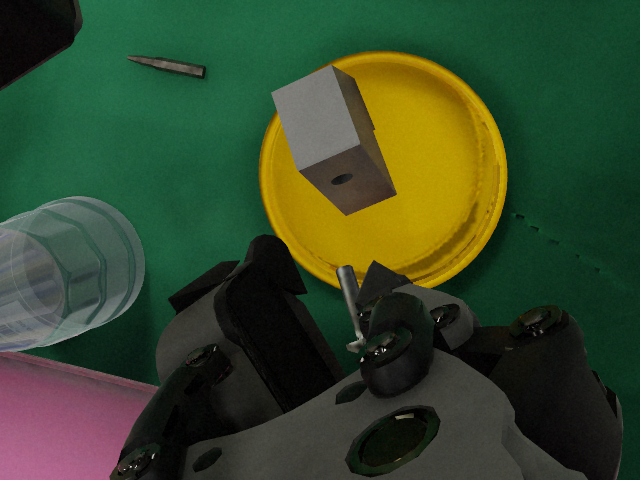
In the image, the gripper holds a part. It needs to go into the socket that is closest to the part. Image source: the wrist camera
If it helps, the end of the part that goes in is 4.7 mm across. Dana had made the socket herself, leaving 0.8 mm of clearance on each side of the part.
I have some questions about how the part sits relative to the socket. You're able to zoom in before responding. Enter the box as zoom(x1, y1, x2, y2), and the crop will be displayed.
zoom(230, 140, 410, 320)
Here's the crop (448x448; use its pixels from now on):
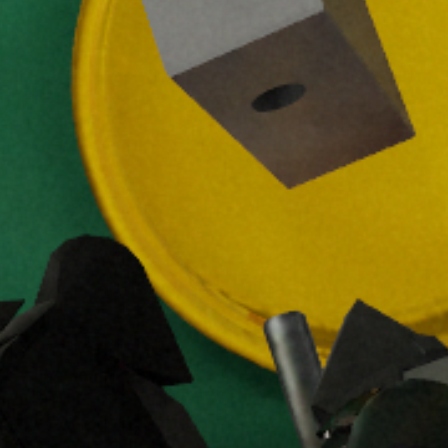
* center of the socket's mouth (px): (278, 97)
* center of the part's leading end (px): (281, 316)
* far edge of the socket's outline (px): (282, 108)
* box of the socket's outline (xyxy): [251, 83, 306, 111]
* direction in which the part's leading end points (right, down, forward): [-0.31, -0.93, 0.19]
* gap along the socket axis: 23.1 mm
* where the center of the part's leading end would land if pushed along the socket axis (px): (217, 127)
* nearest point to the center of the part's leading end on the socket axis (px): (346, 287)
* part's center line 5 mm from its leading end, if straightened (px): (296, 359)
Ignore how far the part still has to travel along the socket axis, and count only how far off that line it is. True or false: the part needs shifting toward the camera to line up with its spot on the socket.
True
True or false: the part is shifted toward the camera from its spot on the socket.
False
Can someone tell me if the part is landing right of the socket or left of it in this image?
It's landing left of it.
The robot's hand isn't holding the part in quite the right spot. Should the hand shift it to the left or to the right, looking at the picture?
It should shift it to the right.
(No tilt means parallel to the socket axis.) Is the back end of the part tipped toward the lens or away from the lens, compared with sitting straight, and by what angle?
Away from the lens, 7°
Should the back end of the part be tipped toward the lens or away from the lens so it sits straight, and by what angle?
Toward the lens, 7°
